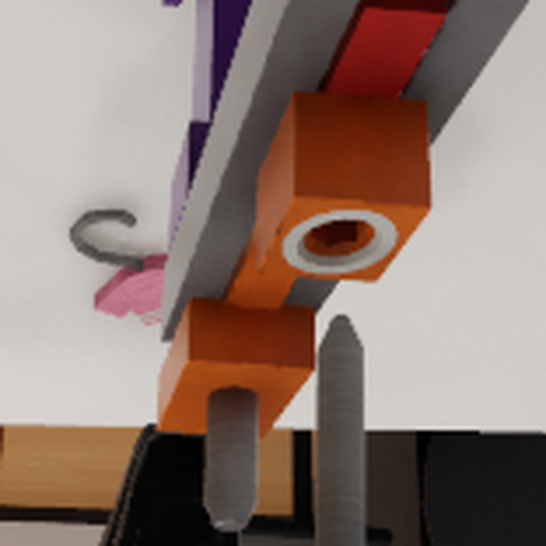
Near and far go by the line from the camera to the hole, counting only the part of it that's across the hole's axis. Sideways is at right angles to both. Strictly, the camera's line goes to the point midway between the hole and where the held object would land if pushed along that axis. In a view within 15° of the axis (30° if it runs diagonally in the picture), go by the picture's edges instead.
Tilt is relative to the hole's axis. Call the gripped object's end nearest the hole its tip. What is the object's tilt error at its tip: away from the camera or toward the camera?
The tip is off by 4° toward the camera.

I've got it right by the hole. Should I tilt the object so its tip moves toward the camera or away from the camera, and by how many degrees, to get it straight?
Tip away from the camera, 4°
